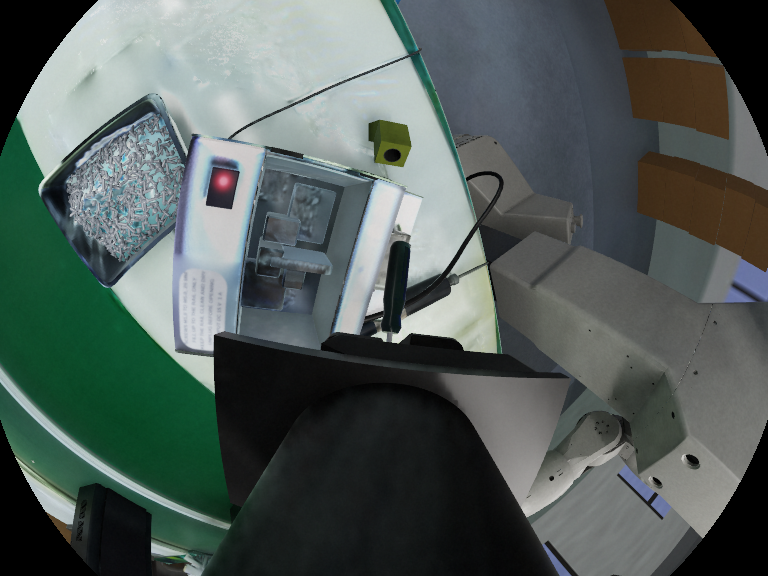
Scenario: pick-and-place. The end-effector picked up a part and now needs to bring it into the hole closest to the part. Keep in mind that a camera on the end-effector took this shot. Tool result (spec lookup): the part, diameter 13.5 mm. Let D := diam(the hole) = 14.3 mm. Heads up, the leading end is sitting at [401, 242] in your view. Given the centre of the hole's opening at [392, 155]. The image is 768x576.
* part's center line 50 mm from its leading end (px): [392, 317]
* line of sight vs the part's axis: 64°
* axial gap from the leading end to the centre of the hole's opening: 98.5 mm
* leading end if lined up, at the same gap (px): [402, 245]
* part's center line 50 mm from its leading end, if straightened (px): [407, 314]
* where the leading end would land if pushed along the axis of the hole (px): [391, 152]
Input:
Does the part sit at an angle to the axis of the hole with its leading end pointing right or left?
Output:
right
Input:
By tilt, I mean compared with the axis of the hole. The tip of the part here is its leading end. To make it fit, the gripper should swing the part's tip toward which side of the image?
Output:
Left
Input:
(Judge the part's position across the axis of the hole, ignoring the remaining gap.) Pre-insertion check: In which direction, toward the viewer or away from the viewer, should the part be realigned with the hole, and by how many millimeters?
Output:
Away from the viewer, 3.2 mm
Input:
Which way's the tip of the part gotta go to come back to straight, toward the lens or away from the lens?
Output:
Away
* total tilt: 13°
